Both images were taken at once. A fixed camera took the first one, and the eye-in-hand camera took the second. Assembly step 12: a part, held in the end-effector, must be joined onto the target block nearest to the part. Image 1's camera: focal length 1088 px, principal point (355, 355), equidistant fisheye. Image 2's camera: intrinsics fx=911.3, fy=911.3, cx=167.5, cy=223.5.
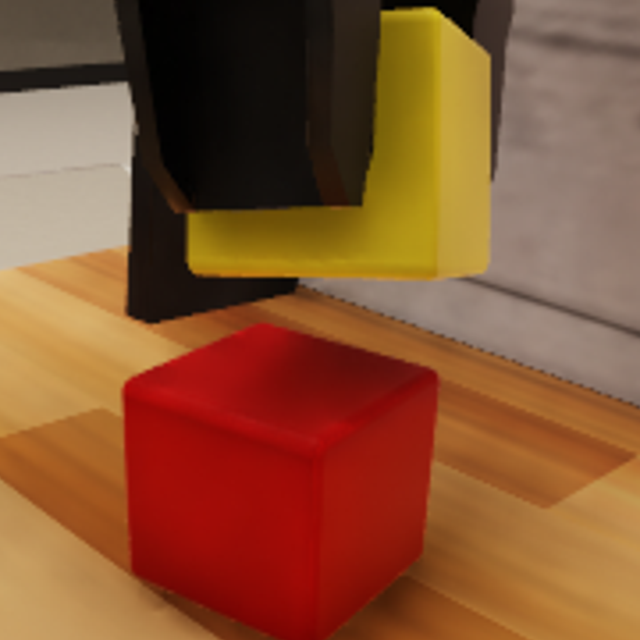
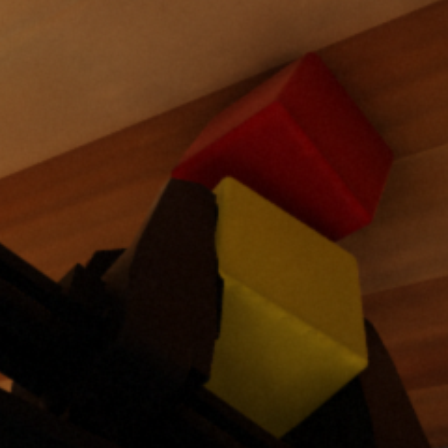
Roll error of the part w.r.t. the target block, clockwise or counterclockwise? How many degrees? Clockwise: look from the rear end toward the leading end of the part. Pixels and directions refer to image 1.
counterclockwise, 13 degrees

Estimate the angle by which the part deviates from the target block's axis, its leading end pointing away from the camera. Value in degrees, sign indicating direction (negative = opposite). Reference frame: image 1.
-15

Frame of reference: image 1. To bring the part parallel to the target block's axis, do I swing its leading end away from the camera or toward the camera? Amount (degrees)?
away, 15 degrees

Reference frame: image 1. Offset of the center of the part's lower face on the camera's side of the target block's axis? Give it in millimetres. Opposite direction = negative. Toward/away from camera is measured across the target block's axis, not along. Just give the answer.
-2

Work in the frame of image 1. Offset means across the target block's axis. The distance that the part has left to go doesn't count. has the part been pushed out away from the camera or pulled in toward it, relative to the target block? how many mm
pushed out away from the camera, 2 mm

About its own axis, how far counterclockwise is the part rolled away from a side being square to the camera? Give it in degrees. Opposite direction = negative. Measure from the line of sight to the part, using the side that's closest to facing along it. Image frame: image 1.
-18

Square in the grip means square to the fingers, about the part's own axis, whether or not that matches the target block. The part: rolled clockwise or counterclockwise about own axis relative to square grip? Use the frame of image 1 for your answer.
counterclockwise

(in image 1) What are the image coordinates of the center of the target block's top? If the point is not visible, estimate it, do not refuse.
(285, 371)

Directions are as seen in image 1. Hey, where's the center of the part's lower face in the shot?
(347, 274)

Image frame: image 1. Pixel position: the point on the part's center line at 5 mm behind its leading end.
(348, 233)

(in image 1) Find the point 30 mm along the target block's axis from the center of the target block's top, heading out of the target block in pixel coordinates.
(297, 131)

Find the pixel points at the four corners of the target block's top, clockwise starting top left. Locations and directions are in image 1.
(117, 377), (260, 316), (445, 366), (319, 444)

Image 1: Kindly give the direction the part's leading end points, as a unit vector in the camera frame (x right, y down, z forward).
[-0.01, 0.99, 0.11]

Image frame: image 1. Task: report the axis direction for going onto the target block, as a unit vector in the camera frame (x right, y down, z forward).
[-0.06, 0.93, 0.35]

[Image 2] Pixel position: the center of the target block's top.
(266, 200)

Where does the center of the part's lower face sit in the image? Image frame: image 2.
(244, 265)

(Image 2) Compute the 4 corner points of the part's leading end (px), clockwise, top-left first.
(226, 170), (359, 256), (260, 349), (135, 275)

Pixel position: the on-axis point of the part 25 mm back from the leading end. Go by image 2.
(240, 357)

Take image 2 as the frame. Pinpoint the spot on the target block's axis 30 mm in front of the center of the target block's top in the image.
(218, 289)

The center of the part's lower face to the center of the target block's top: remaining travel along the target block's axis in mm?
13 mm

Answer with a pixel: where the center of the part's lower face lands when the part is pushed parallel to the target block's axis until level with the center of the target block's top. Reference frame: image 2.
(263, 230)

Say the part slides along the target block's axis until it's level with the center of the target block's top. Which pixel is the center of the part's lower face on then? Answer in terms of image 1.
(341, 370)
